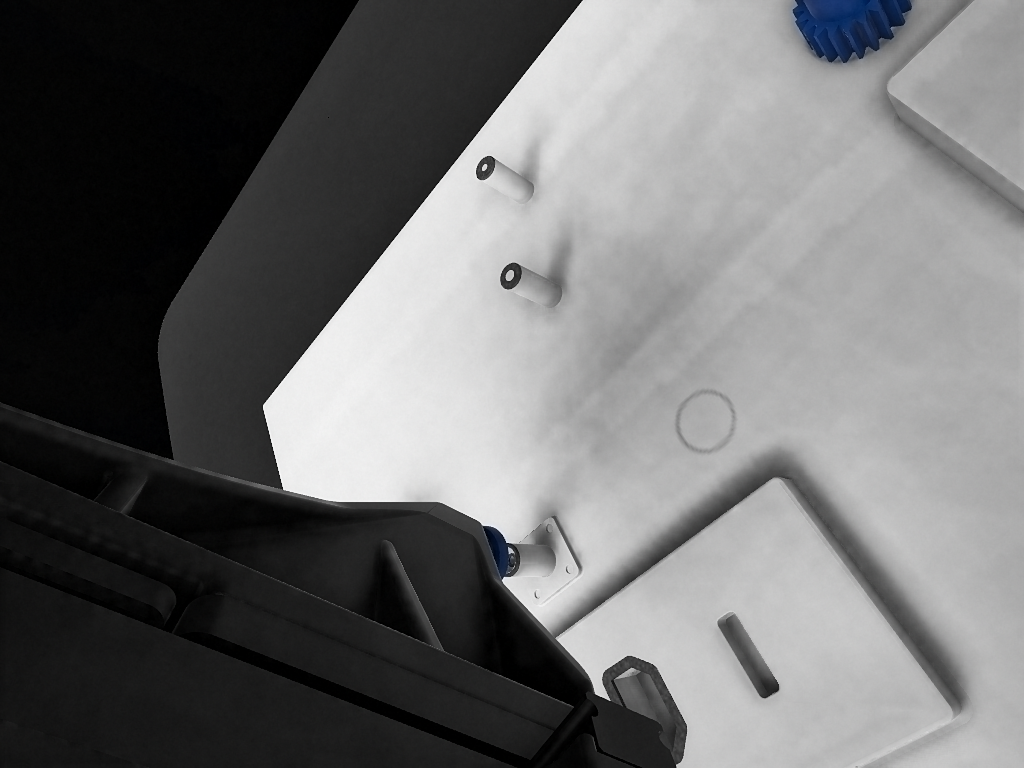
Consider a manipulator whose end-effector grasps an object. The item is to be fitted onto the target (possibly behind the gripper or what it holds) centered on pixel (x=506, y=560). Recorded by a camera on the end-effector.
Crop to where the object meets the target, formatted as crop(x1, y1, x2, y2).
crop(440, 460, 590, 610)
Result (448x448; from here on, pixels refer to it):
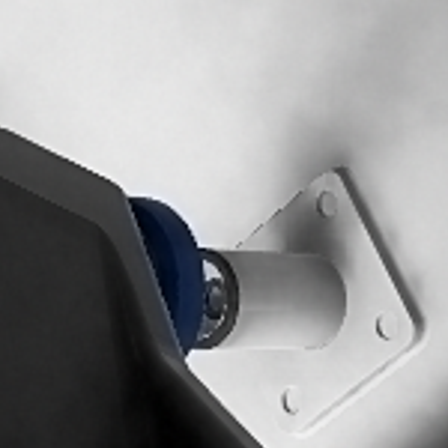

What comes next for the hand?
Shift the object 4.6 mm away from the viewer. Then slide it straight on.

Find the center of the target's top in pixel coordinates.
x=197, y=298

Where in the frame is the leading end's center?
x=140, y=292

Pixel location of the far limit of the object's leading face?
x=75, y=290

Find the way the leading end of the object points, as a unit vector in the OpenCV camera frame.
[0.66, 0.21, 0.72]

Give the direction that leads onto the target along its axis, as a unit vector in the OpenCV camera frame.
[0.66, 0.20, 0.73]

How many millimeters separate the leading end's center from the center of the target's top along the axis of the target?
11.9 mm

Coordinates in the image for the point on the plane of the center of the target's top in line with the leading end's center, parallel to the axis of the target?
x=238, y=294
